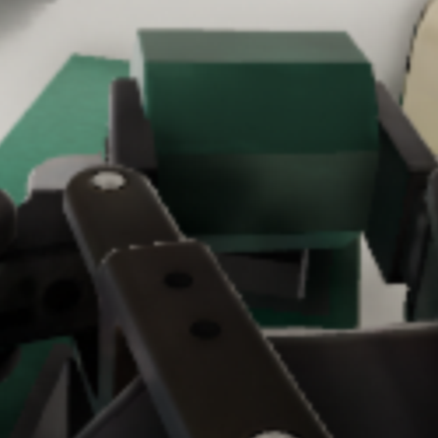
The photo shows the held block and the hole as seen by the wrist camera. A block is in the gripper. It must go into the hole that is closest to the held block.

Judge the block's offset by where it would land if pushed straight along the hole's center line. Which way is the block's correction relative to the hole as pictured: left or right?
Left

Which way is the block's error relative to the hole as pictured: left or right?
Right

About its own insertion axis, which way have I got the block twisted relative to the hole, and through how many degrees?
Counterclockwise, through 17 degrees.

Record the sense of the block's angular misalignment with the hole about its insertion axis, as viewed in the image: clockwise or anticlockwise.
anticlockwise

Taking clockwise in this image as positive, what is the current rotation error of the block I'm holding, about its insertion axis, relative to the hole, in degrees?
-17°

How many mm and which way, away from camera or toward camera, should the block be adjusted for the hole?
2 mm away from the camera.
